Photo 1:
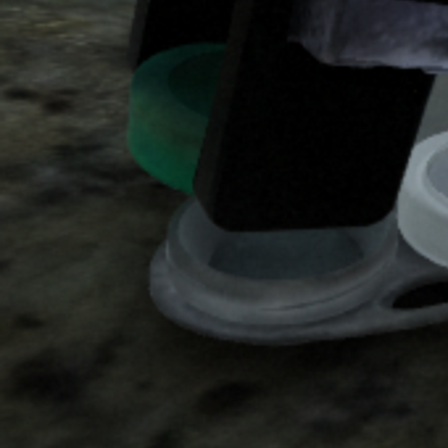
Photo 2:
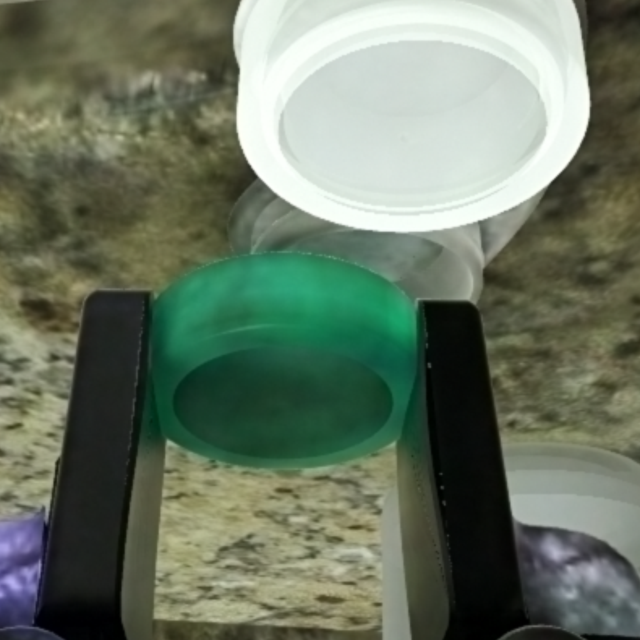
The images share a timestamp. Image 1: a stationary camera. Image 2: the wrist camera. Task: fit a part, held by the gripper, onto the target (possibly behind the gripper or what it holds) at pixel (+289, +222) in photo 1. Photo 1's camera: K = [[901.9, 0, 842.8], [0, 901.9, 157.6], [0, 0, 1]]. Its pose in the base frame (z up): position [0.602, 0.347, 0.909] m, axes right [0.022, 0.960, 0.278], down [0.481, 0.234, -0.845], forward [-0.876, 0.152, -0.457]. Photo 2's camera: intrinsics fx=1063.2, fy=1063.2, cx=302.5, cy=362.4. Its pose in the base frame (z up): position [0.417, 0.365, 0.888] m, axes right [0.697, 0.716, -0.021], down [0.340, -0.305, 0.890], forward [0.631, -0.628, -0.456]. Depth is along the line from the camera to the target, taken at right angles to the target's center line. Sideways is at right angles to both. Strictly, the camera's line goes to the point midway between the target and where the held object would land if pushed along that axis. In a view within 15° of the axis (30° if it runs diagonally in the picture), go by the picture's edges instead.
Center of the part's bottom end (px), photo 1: (268, 147)
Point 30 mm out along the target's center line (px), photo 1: (288, 21)
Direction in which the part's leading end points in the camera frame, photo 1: [-0.36, 0.84, 0.39]
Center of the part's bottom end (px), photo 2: (283, 337)
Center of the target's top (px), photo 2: (365, 291)
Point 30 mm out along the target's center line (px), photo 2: (367, 544)
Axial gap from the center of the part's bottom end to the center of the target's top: 7 mm
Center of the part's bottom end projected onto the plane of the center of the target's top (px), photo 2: (285, 287)
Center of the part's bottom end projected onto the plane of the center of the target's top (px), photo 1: (269, 185)

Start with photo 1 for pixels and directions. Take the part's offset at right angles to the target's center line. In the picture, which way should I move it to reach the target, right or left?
right

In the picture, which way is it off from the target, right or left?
left

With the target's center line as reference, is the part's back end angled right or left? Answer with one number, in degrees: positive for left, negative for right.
-6.1

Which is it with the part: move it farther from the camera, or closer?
Move it closer to the camera, 9 mm.

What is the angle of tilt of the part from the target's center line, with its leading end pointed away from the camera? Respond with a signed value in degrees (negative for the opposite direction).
-0.4

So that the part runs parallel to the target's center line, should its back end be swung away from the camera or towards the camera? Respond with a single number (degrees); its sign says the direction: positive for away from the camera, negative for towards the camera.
-0.4
